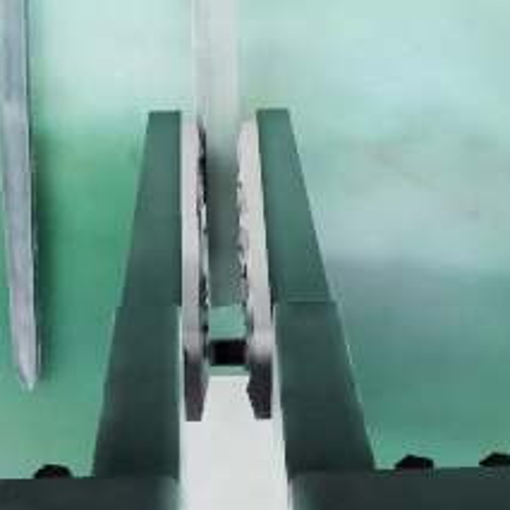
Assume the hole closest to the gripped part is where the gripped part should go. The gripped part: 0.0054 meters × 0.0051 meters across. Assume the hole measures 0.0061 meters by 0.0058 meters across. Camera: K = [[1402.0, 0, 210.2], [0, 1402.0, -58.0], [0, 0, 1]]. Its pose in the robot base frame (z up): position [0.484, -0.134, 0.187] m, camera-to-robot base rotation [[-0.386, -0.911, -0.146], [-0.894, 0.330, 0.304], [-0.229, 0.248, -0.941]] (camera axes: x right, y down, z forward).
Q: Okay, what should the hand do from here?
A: Tilt the gripped part's rear end 3 deg away from the viewer, pivoting on its leading end. Twist it 18 deg clockwise, as seen from its rear end. Shift the gripped part 1.6 mm to the right. Then push it straight in.

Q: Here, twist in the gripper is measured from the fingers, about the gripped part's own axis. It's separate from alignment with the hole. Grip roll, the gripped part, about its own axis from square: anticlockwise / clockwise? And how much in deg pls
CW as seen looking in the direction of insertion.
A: Can't tell exactly from this view: probably between 1 deg clockwise and 28 deg anticlockwise. I'd look again from closer, or from another side.

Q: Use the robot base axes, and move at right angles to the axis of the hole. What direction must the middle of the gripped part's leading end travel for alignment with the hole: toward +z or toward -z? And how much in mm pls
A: 0.6 mm -z

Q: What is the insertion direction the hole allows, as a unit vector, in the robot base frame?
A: [-0.93, 0.37, 0.00]

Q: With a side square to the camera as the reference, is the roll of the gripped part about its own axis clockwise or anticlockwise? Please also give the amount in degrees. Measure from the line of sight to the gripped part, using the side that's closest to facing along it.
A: Can't tell exactly from this view: probably between 1 deg clockwise and 28 deg anticlockwise. I'd look again from closer, or from another side.

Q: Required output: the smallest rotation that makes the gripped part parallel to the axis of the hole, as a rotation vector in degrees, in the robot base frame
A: [1, 2, 1]

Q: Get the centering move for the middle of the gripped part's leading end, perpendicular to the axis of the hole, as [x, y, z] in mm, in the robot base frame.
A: [-0.5, -1.4, -0.6]
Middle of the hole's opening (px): [233, 352]
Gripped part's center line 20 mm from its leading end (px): [218, 170]
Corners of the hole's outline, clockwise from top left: [213, 341], [253, 340], [253, 363], [213, 363]
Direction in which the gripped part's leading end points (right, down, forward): [0.02, 0.95, 0.30]
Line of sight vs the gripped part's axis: 59 deg
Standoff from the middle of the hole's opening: 8.9 mm
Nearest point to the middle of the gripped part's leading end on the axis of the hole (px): [232, 296]
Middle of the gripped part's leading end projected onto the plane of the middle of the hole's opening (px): [222, 353]
